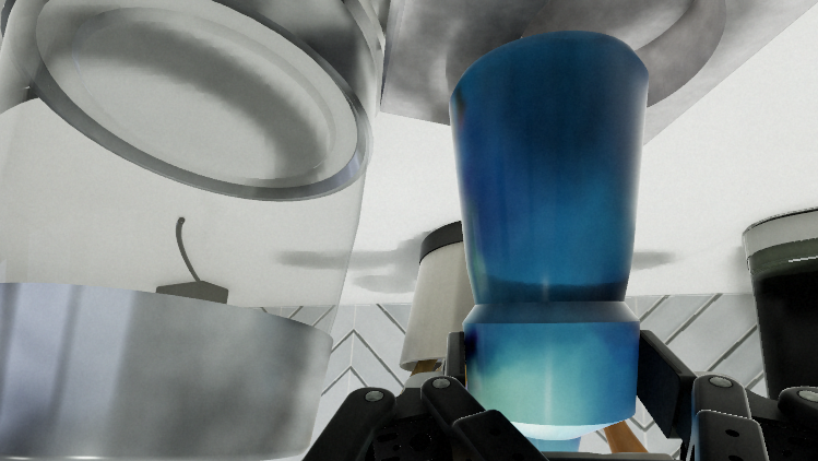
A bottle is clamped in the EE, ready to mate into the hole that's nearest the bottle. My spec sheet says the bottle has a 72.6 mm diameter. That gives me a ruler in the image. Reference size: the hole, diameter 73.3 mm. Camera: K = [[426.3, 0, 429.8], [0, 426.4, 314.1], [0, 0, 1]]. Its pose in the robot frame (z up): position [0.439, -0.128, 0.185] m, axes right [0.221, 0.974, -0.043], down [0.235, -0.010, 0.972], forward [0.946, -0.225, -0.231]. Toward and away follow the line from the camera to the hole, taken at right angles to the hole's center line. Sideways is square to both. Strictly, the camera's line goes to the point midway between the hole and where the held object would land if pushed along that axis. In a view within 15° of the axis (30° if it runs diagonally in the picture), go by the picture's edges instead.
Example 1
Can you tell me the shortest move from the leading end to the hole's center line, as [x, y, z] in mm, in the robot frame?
[2.0, 25.2, 0.0]

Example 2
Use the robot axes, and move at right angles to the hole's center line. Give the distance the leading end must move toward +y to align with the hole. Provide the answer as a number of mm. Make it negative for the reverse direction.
25.2

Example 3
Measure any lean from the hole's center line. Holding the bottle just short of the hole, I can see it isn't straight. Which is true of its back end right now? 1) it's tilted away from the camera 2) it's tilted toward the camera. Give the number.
1

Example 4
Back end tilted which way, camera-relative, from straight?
Away from the camera.

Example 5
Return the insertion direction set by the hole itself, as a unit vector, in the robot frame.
[0.00, 0.00, -1.00]

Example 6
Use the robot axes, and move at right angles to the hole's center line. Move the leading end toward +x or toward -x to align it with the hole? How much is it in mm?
+x, 2.0 mm

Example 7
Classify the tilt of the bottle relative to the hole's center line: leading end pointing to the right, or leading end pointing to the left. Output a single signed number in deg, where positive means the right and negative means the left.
1.4

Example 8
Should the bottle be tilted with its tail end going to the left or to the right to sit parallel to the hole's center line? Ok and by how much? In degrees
Right, 1.4°
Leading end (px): [542, 88]
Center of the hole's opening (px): [610, 58]
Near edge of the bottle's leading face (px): [531, 33]
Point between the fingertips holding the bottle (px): [544, 348]
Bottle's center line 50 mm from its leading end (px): [545, 218]
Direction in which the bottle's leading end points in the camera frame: [-0.02, -1.00, 0.00]
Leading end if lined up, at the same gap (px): [612, 83]
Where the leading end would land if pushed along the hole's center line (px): [542, 63]
